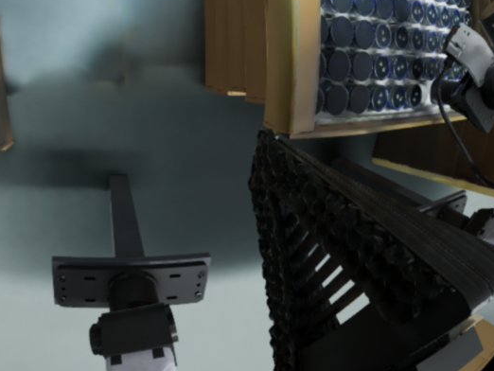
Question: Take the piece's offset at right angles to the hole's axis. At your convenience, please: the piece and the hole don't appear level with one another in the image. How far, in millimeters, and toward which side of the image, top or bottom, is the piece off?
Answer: Toward the top, 11 mm

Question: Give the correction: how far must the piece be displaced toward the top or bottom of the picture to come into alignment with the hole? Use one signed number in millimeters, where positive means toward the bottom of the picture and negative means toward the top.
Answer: +11 mm

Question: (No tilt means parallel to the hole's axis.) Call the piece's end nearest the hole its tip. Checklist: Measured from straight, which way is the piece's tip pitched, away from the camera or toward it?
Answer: The tip is pitched 6° away from the camera.
